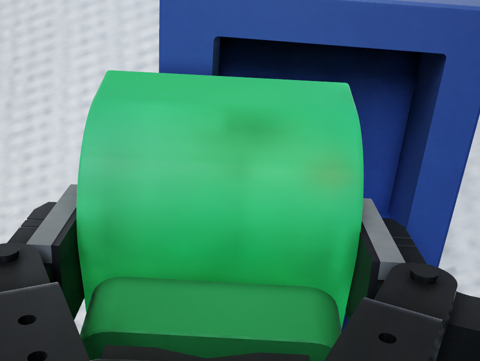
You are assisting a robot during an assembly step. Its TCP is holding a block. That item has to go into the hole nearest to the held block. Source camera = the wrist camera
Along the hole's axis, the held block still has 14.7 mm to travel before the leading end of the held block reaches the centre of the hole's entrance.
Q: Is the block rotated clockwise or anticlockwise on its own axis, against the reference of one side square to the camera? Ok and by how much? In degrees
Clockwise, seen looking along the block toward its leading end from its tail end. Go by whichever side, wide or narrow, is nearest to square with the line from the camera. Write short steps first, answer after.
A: Across its leading end, its midline runs from (113, 172) to (332, 184)
Square to the camera, that would run from (113, 170) to (332, 186)
So it's rolled about 1° anticlockwise
Final answer: 1° anticlockwise

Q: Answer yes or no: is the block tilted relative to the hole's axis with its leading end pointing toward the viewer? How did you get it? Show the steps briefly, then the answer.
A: If it were straight, the block would be seen about 26° from end-on
It's seen about 34° from end-on
Its tail end leans 34 - 26 = 8° away from the viewer, so its leading end points toward the viewer
Final answer: yes

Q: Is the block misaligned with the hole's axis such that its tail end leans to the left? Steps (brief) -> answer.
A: Leading end at (222, 178)
50 mm back along its center line: (213, 308)
If it were straight, that would be at (204, 283)
The difference has a component of 8.4 px to the right
At about 4.7 px/mm, that's 8.4 / 4.7 = 1.8 mm
Its tail end leans asin(1.8 / 50) = 2° that way, so its leading end points to the left
Final answer: no

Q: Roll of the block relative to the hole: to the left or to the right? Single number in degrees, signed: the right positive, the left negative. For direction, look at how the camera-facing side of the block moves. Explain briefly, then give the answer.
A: Across its leading end, its midline runs from (113, 172) to (332, 184)
Matched to the hole, that would run from (113, 171) to (332, 185)
So it's rolled about 1° to the left
Final answer: -1

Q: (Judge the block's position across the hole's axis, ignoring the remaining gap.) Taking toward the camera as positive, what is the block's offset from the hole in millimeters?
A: -2.2 mm

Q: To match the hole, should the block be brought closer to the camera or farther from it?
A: Closer
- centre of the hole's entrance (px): (314, 151)
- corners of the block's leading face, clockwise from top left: (105, 69), (350, 83), (318, 266), (119, 255)
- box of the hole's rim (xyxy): [204, 36, 447, 251]
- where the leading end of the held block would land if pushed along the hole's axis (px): (226, 157)
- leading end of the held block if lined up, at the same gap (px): (317, 172)
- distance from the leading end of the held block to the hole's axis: 26.6 mm
